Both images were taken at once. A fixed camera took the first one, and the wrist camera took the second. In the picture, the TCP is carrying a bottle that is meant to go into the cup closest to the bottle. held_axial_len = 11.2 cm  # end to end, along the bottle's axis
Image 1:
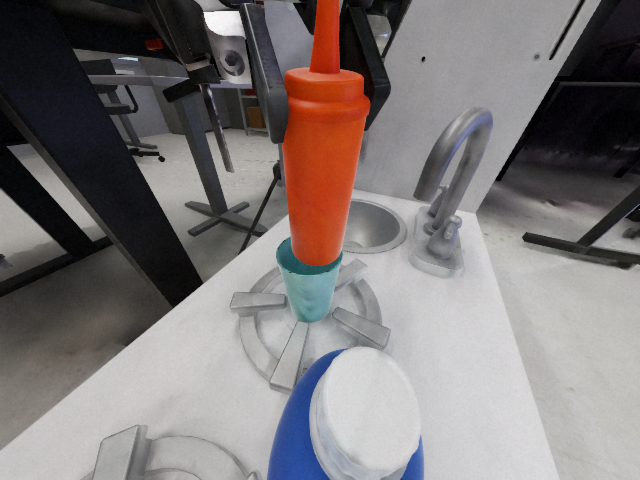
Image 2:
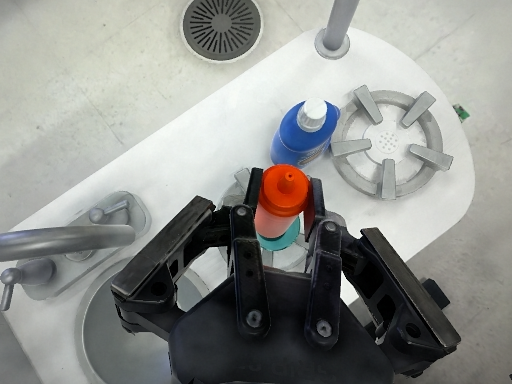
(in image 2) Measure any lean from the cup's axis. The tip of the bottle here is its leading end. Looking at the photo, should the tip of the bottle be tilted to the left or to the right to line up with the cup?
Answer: To the right.
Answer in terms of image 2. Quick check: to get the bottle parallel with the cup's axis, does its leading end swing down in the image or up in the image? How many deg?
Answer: up, 9.6°
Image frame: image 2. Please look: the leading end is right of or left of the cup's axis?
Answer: left
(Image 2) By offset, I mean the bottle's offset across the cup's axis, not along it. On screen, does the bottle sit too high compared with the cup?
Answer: Yes
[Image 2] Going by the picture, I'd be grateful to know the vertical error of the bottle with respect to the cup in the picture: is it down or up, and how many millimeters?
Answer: Up, 4.8 mm
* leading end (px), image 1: [316, 246]
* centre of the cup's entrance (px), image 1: [309, 251]
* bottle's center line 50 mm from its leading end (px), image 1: [319, 182]
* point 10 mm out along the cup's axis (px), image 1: [309, 240]
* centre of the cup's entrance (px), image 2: [274, 224]
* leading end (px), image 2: [270, 218]
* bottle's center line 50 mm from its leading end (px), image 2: [277, 204]
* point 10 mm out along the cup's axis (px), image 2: [274, 223]
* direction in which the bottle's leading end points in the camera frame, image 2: [-0.05, 0.30, 0.95]
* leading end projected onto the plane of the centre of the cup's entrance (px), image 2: [270, 219]
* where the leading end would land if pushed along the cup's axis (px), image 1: [316, 253]
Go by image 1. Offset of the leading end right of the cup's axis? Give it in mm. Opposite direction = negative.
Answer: 5.1
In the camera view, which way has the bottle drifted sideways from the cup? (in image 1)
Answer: To the right
